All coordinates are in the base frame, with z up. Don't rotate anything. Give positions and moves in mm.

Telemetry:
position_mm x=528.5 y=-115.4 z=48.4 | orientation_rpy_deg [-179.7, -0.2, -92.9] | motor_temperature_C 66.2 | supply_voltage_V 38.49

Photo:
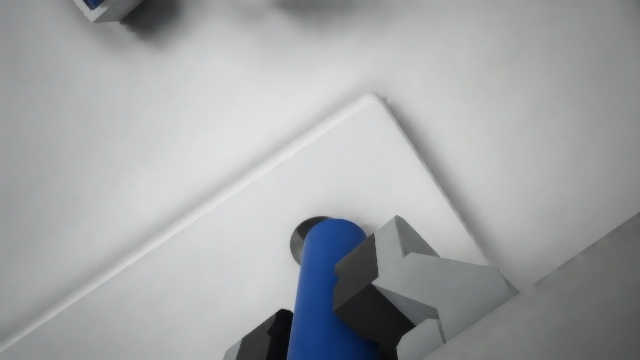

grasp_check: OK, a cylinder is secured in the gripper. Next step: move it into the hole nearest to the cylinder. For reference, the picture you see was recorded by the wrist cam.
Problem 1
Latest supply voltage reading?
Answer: 38.49 V

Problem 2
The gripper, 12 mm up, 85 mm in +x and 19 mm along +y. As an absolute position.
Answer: x=613.5 y=-96.4 z=60.4
